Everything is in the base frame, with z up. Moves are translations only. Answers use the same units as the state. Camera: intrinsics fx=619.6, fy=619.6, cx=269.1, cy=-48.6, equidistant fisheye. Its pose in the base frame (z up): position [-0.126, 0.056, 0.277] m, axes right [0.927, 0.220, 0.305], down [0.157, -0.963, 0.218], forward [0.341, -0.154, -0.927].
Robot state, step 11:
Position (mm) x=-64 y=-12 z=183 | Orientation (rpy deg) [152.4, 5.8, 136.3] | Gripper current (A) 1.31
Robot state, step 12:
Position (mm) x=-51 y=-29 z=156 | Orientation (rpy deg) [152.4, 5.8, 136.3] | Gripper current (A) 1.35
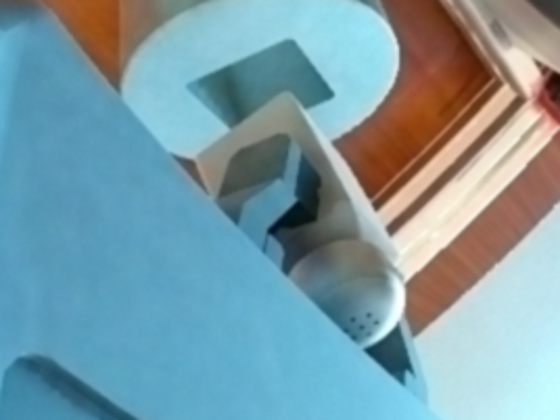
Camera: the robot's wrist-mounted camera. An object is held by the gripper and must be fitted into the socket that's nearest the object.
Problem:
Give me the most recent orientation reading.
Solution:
[152.4, 5.8, 136.3]
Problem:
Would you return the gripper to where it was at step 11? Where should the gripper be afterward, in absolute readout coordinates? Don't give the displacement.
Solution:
x=-64 y=-12 z=183
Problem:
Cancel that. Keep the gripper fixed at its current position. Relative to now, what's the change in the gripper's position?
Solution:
x=0 y=0 z=0
